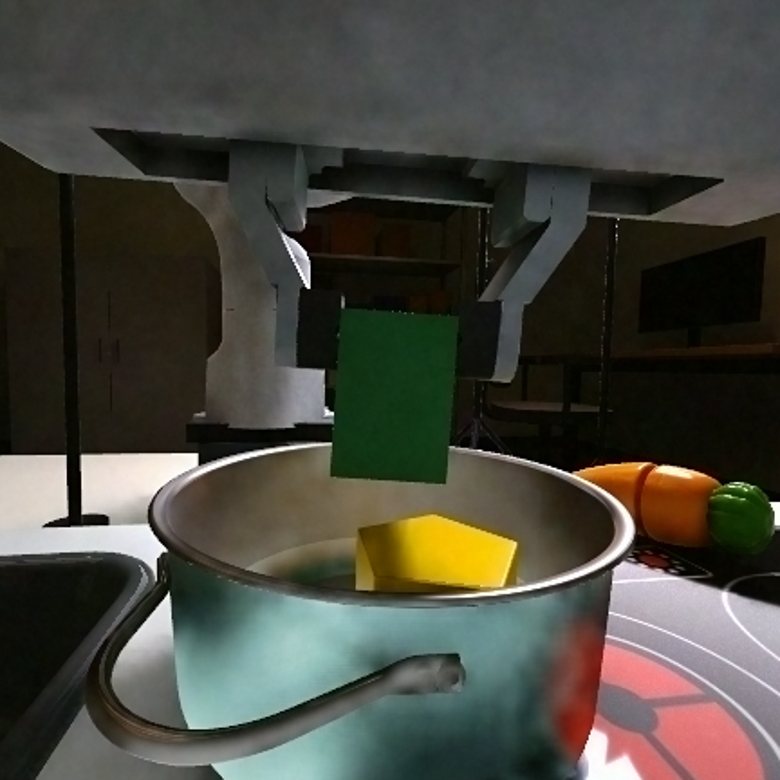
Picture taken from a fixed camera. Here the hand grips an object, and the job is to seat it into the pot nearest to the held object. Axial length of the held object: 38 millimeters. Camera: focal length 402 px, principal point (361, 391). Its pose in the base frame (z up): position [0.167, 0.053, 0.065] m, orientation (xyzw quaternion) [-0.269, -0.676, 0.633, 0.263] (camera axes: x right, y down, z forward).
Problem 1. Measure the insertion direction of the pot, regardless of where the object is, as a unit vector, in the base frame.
[0.00, 0.00, -1.00]

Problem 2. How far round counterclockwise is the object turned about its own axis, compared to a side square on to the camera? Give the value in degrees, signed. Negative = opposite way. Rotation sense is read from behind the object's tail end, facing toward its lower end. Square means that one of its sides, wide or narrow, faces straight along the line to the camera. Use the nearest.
5

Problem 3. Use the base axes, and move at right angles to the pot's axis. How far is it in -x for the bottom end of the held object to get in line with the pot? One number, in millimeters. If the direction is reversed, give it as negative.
6

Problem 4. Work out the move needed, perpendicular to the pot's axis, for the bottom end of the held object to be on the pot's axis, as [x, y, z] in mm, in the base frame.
[-5.9, -4.5, 0.0]

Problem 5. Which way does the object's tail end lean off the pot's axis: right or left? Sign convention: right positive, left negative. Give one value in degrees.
3

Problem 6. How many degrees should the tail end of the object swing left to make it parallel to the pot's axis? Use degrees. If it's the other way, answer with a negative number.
3

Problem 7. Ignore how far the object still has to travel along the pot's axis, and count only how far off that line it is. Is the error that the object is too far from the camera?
No
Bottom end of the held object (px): (382, 463)
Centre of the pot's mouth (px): (384, 479)
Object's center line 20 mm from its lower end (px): (387, 389)
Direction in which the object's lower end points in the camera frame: [-0.07, 1.00, 0.03]
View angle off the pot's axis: 74°
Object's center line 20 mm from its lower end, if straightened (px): (383, 389)
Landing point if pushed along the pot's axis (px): (381, 487)
